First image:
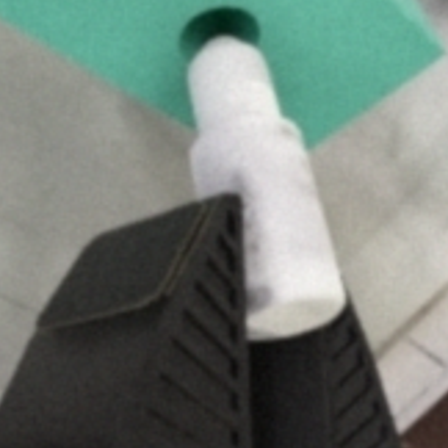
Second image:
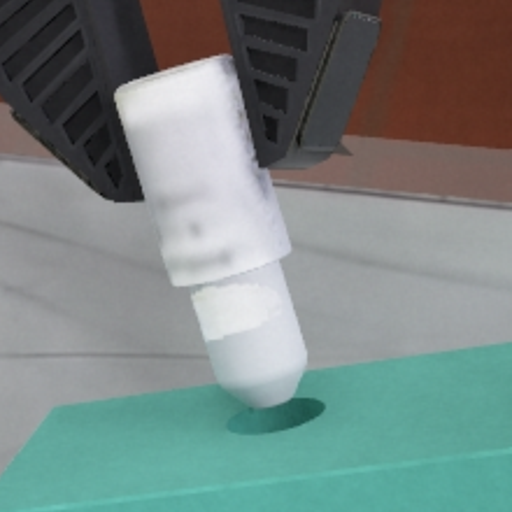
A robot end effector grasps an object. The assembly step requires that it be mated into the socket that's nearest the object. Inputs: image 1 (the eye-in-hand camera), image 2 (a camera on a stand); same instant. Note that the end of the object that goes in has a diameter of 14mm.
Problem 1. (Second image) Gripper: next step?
Swing the object's tail end 3.9 degrees right and 6.6 degrees closer to the camera, pivoting on its leading end. Then guide it straight in.
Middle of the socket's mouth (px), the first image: (219, 38)
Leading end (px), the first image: (220, 46)
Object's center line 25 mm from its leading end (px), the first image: (249, 165)
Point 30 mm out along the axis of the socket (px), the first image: (257, 167)
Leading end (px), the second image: (272, 403)
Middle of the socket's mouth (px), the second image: (275, 416)
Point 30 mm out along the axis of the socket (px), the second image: (231, 225)
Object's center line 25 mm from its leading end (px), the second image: (224, 244)
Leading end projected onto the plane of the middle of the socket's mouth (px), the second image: (275, 415)
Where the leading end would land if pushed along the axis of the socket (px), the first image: (218, 39)
